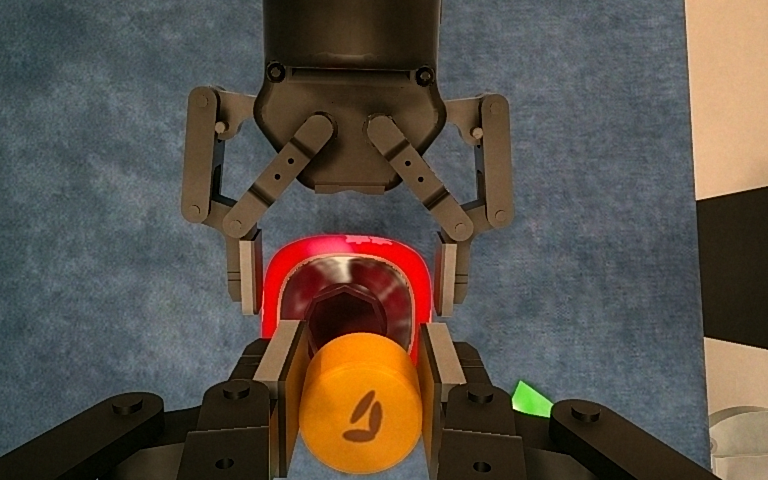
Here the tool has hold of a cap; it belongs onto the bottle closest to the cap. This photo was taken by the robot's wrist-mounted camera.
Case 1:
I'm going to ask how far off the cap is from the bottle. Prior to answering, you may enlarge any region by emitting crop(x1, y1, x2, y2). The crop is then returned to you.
crop(190, 210, 460, 480)
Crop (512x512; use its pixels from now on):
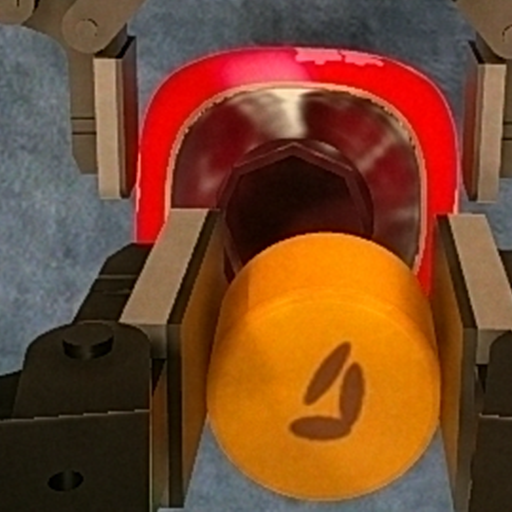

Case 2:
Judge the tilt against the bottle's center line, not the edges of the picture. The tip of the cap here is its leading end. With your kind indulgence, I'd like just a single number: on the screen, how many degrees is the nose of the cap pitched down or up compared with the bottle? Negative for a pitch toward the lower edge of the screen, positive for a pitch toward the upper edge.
+17°

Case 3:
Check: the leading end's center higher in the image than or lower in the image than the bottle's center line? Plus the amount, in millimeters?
lower, 13.3 mm

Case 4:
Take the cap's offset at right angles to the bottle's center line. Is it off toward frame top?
No

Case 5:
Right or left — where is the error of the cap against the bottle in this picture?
Right

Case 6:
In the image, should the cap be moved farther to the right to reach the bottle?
No
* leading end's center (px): (325, 332)
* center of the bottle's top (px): (291, 228)
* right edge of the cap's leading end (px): (434, 332)
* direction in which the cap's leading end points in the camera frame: [-0.03, -0.24, 0.97]

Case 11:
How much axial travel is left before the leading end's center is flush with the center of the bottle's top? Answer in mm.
Unclear when looking along the axis: about 4 to 22 mm. A side view would help.
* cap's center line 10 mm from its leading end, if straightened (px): (326, 347)
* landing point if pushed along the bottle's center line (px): (325, 317)
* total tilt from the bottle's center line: 17°
